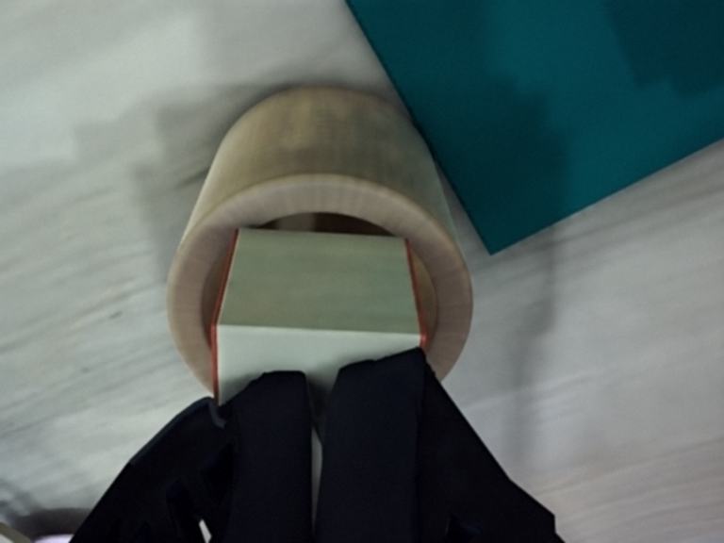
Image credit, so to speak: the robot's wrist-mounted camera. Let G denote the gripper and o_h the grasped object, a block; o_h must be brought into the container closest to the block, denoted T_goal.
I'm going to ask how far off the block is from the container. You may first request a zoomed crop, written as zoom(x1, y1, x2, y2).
zoom(130, 110, 530, 510)
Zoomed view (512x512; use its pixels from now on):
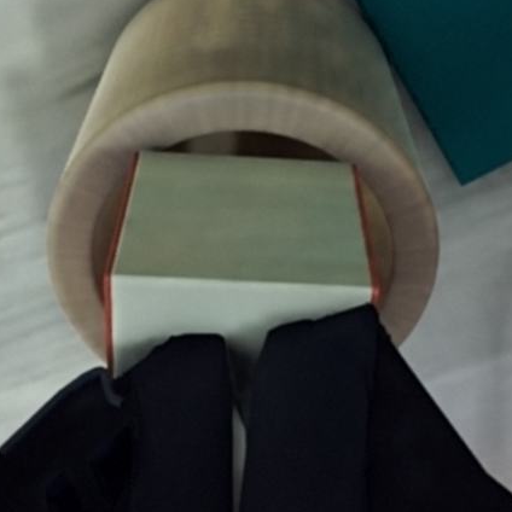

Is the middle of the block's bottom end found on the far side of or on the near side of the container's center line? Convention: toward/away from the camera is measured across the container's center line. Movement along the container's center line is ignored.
Near side

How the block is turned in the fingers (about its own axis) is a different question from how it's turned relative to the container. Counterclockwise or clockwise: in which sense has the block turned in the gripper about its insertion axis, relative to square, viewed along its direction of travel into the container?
Clockwise

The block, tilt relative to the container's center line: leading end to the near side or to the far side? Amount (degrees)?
Near side, 2°

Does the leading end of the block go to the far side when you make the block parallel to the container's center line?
Yes
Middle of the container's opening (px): (244, 268)
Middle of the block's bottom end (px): (241, 243)
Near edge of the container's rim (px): (249, 131)
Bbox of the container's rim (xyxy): [92, 132, 392, 382]
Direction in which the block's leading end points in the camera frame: [-0.03, -0.53, 0.85]
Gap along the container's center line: 1.0 mm
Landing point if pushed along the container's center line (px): (241, 240)
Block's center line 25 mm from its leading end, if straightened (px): (236, 355)
